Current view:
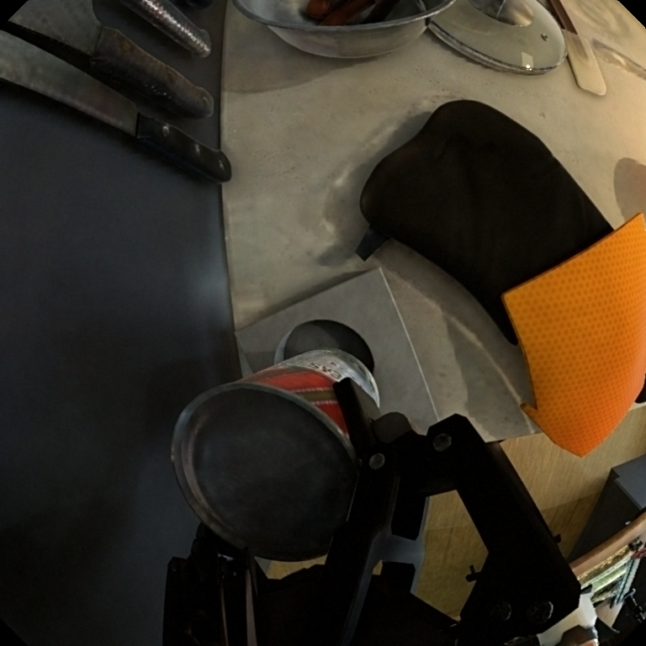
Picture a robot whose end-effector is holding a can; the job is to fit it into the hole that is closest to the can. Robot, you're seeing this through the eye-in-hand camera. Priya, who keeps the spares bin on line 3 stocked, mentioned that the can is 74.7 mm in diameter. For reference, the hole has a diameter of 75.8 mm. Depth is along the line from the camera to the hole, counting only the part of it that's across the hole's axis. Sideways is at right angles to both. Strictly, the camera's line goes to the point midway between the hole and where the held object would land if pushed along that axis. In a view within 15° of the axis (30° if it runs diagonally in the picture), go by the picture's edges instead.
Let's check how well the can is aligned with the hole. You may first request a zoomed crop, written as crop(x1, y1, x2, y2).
crop(190, 256, 580, 646)
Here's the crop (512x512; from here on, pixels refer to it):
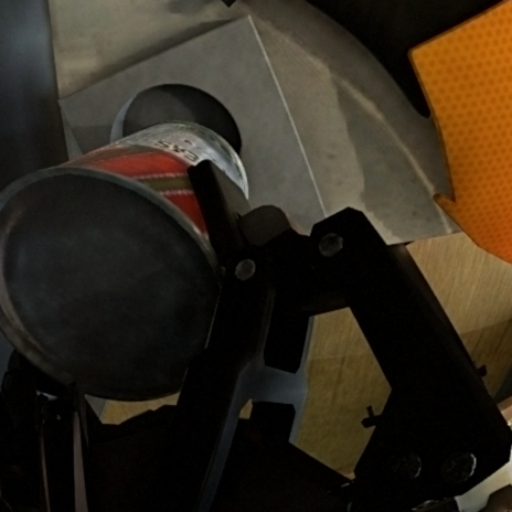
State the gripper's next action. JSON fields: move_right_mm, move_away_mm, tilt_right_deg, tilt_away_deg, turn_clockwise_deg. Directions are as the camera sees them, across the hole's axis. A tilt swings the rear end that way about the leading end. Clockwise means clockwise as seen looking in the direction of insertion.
{"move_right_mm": -9.7, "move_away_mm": -12.8, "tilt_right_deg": 6, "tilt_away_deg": 7, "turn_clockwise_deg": 0}
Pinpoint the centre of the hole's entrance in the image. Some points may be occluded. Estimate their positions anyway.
(174, 150)
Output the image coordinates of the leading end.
(176, 191)
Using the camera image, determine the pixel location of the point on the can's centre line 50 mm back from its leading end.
(150, 224)
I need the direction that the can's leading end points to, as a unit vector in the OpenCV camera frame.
[0.21, -0.02, 0.98]
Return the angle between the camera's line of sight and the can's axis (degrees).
20°
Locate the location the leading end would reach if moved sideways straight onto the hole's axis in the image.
(167, 163)
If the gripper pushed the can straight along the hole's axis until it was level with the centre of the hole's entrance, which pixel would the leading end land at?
(182, 175)
